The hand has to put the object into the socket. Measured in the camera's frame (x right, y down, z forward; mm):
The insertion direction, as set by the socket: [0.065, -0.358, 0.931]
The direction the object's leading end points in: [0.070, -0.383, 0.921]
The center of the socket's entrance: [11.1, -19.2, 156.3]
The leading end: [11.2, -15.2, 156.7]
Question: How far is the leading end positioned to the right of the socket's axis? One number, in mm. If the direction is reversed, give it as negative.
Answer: 0.2
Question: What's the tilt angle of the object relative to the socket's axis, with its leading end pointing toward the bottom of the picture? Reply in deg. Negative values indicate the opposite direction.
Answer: -1.5
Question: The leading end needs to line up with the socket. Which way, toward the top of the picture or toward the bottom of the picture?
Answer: up
